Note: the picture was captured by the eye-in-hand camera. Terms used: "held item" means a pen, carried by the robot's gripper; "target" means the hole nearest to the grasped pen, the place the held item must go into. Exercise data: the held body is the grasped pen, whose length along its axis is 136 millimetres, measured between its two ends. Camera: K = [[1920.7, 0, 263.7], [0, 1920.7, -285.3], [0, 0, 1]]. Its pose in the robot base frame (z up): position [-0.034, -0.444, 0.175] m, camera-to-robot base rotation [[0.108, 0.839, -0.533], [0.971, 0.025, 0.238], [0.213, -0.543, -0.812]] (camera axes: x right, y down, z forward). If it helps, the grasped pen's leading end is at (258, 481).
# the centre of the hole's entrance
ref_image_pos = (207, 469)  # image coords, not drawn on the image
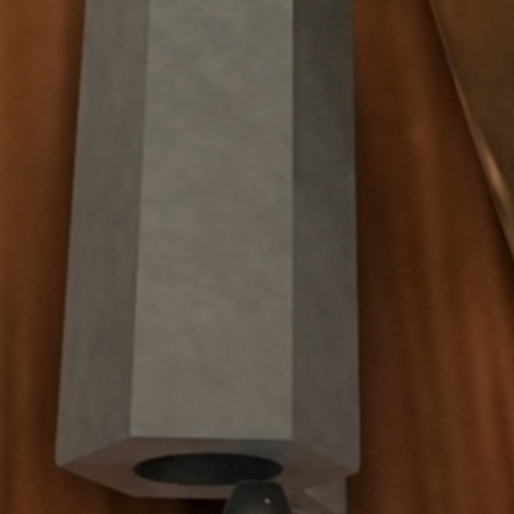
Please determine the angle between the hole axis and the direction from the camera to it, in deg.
78 degrees
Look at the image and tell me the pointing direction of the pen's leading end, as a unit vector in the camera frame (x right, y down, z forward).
[0.01, -0.94, 0.35]
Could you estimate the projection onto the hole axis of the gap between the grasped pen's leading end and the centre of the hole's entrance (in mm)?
1.2 mm
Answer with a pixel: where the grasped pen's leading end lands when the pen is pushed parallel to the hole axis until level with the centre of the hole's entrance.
(258, 465)
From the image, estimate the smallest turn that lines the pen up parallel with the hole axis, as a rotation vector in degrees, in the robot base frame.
[-2, -13, -3]
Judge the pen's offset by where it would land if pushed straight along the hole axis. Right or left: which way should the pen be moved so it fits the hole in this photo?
left
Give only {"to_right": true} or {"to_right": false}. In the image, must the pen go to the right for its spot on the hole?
{"to_right": false}
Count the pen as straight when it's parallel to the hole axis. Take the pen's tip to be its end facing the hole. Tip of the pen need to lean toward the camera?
No
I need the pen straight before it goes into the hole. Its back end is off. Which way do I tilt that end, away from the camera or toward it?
Toward the camera.
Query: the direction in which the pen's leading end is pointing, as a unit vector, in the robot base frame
[-0.97, 0.07, 0.23]
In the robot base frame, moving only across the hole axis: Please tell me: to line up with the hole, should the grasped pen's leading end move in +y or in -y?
-y
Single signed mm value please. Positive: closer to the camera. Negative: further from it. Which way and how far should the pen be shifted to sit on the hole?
-1.7
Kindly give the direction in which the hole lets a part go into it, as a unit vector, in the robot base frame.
[-0.99, 0.12, 0.00]
